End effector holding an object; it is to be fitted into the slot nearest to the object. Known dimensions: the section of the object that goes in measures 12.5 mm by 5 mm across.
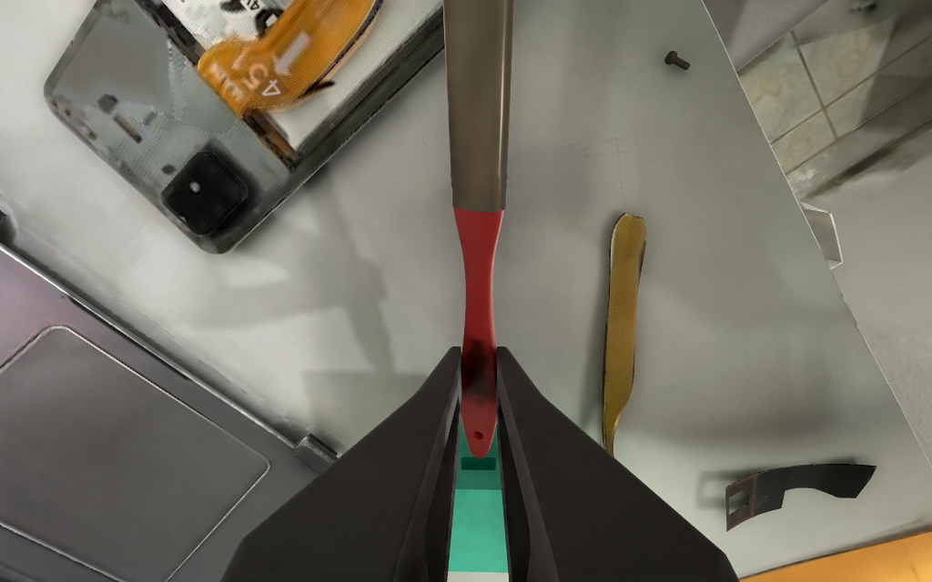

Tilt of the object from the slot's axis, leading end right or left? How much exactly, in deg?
0 degrees
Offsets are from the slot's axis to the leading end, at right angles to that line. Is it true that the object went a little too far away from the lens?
Yes
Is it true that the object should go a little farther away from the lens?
No
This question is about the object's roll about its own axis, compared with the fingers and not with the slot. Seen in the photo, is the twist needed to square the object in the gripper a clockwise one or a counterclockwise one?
It's a counterclockwise twist.
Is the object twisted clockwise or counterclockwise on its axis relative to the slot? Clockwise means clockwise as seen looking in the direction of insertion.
clockwise
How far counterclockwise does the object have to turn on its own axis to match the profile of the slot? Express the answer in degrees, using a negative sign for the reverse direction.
14
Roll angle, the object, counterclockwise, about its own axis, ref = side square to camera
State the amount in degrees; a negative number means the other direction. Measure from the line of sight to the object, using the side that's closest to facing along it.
-14
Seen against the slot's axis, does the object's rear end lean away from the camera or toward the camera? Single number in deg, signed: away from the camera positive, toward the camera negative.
-8
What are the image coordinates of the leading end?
[479, 453]
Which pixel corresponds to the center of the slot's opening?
[478, 463]
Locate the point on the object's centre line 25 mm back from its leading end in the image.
[479, 409]
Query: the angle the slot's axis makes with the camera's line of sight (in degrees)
39
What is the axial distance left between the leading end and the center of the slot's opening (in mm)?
3
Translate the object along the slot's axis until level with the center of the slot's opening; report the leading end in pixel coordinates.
[479, 458]
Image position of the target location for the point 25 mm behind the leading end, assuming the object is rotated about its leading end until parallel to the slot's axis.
[479, 401]
